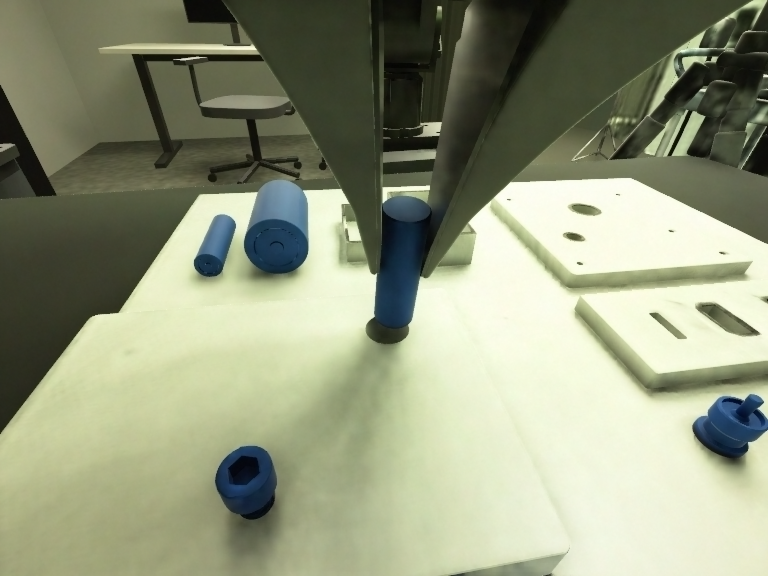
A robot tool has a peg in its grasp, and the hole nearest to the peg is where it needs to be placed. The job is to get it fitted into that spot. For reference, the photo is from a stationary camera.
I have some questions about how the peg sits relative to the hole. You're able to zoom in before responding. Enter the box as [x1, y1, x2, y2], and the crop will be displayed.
[270, 200, 470, 400]
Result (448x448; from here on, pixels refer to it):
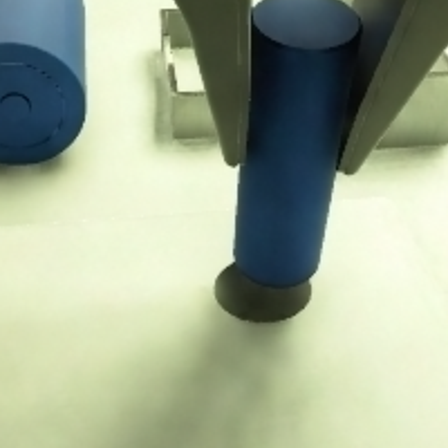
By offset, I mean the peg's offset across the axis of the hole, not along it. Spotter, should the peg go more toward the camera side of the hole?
Yes
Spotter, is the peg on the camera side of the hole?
No
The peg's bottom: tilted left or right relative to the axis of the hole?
left
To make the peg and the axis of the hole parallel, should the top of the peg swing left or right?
left
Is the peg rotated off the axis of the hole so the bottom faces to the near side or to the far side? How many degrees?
8 degrees to the far side
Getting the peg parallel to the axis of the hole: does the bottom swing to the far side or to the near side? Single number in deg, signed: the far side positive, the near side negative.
-8
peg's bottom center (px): [276, 256]
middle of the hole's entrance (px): [262, 287]
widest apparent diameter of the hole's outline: 97 px
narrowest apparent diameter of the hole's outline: 65 px
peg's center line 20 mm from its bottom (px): [286, 174]
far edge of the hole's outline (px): [264, 256]
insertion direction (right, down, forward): [-0.02, 0.81, 0.59]
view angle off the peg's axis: 42 degrees
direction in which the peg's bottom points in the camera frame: [-0.06, 0.71, 0.70]
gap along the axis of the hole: 4.2 mm
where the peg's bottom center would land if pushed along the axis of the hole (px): [275, 273]
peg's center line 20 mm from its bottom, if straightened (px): [280, 162]
